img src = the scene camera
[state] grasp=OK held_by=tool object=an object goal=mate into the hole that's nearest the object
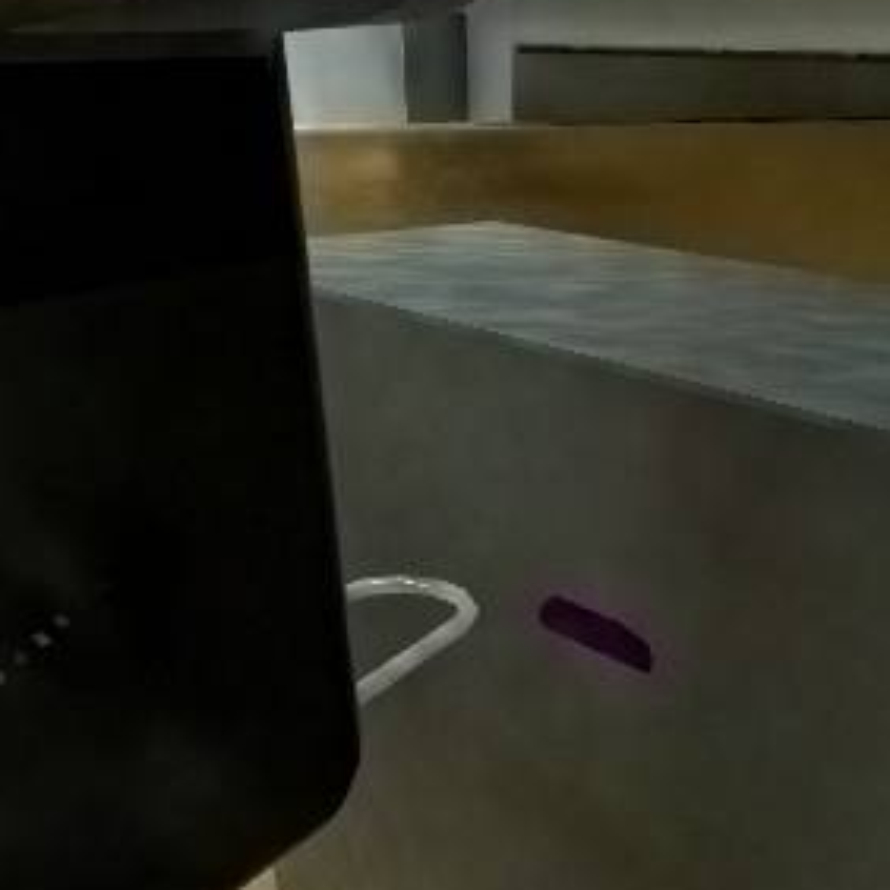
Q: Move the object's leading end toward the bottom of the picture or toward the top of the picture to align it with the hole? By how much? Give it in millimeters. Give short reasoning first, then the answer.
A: Leading end at (440, 584), hole at (593, 630)
Gap along the axis ≈ 14.4 mm
Pushed straight in, it lands at (607, 532)
Its miss has a component of 88.3 px toward the top of the picture
Scale that way ≈ 14.96 px/mm
Offset = 88.3 / 14.96 = 5.9 mm
=> 5.9 mm down
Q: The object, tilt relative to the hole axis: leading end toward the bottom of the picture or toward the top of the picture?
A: Up
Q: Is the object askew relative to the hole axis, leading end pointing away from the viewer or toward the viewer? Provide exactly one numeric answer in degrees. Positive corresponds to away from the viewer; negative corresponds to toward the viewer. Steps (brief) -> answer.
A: If it were straight, the object would be seen about 55° from end-on
It's seen about 41° from end-on
Its back end leans 55 - 41 = 14° toward the viewer, so its leading end points away from the viewer
=> 14
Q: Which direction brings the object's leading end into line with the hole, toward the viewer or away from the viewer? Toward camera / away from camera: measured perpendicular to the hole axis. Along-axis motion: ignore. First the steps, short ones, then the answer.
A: Leading end at (440, 584), hole at (593, 630)
Gap along the axis ≈ 14.4 mm
Pushed straight in, it lands at (607, 532)
Its miss has a component of 41.2 px toward the viewer
Scale that way ≈ 9.67 px/mm
Offset = 41.2 / 9.67 = 4.3 mm
=> Away
